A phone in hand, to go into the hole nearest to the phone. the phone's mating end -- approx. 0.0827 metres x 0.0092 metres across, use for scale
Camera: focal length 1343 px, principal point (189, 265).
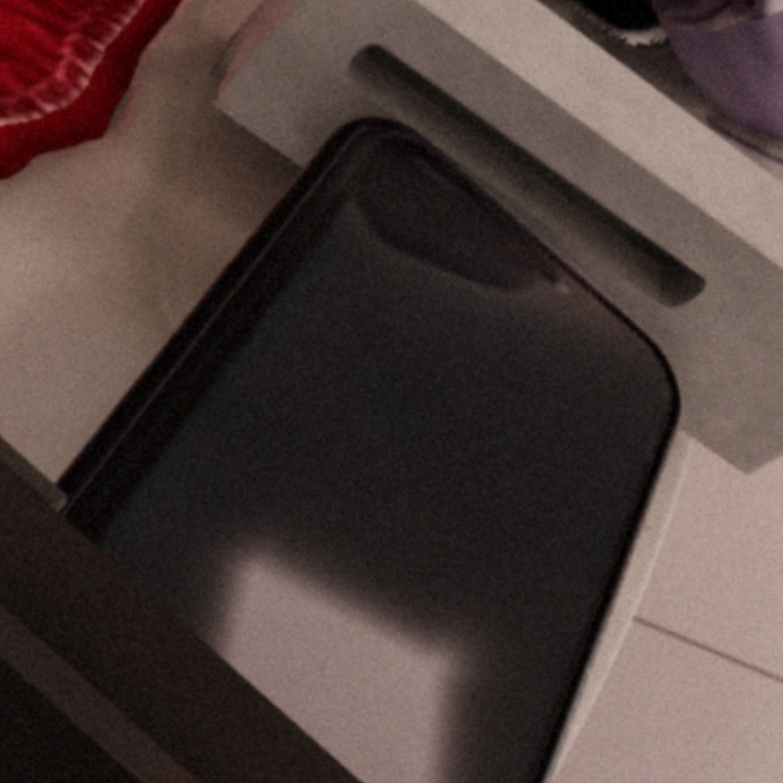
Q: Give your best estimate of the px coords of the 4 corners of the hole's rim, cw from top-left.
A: (370, 37), (712, 284), (672, 313), (336, 75)

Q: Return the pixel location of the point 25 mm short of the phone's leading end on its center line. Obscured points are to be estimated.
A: (480, 321)

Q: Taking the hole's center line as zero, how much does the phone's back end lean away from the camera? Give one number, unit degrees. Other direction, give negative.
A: 0

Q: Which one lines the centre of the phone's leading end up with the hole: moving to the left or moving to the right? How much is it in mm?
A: 1 mm left

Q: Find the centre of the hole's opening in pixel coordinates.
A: (527, 181)

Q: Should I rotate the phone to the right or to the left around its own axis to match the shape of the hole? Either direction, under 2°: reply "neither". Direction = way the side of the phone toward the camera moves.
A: neither

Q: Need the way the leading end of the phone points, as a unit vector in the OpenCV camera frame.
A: [0.48, -0.58, 0.66]

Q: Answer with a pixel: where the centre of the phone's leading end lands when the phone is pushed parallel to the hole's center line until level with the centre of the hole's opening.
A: (530, 204)

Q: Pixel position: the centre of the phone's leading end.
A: (525, 240)

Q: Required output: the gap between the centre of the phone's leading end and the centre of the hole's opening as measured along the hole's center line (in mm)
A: 12

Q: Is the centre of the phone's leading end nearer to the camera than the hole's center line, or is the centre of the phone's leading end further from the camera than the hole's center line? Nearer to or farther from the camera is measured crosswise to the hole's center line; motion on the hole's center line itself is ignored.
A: Further

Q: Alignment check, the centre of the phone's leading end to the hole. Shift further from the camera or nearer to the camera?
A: Nearer

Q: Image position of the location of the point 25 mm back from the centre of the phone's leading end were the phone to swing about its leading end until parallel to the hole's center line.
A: (513, 328)

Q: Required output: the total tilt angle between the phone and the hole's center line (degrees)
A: 13
